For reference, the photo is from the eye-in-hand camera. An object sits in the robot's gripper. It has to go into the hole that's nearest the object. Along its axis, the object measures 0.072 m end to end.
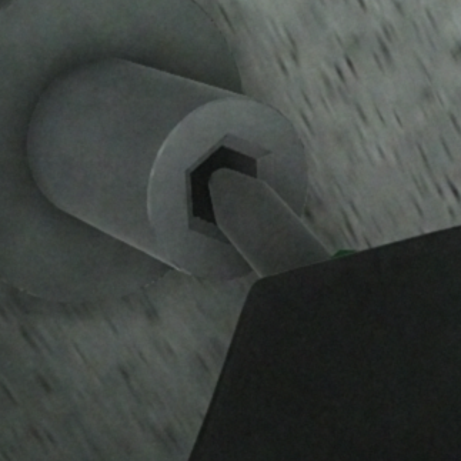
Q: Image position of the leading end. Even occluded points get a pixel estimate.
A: (220, 179)

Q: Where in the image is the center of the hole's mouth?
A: (231, 190)

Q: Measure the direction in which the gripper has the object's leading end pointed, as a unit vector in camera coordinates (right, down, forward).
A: [-0.38, -0.40, 0.83]

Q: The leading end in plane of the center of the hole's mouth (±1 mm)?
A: no

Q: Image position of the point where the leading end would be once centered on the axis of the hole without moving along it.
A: (259, 201)

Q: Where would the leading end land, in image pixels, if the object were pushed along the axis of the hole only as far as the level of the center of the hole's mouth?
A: (193, 169)

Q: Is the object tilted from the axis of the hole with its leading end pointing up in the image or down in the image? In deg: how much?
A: up, 15°

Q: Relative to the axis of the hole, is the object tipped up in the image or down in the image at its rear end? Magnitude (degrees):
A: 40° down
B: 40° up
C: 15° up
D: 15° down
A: D

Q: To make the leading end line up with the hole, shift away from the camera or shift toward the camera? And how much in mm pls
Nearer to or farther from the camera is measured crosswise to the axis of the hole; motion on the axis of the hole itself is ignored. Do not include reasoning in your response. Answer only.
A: away, 6.0 mm

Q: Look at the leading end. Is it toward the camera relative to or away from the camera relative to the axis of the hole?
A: toward
